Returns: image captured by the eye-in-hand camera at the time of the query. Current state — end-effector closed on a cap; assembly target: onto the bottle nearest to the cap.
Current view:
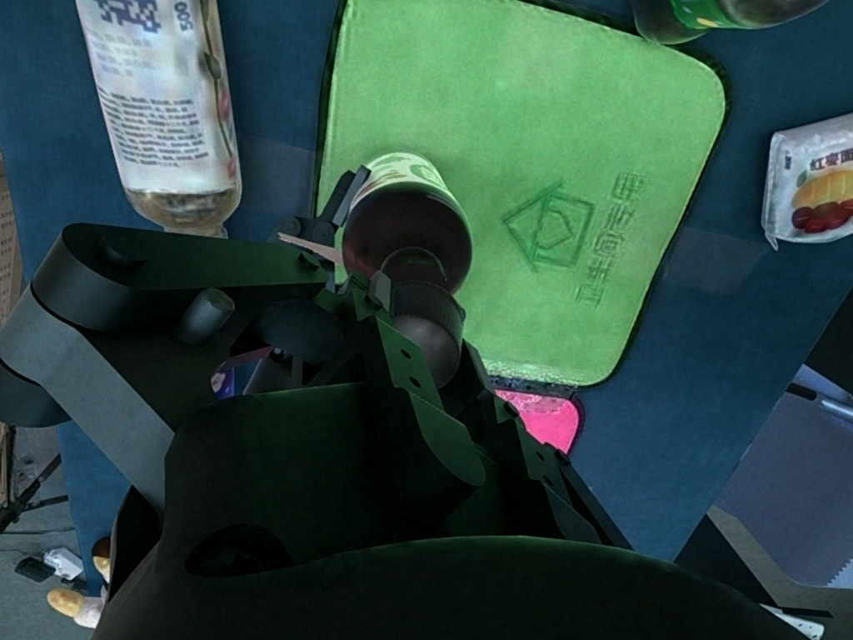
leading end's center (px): (417, 320)
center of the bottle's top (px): (414, 296)
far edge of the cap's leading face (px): (425, 357)
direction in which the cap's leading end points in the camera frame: [0.10, -0.53, 0.84]
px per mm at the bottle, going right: 2.5
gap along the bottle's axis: 19.8 mm
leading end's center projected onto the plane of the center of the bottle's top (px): (413, 297)
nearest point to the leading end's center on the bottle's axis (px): (418, 318)
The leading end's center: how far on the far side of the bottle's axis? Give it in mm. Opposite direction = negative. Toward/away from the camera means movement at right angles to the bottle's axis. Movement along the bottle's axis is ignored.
0.6
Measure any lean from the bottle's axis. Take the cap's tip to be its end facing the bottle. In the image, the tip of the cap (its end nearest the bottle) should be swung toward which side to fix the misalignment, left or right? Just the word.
left
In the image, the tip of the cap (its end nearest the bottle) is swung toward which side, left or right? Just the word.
right
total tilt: 12°
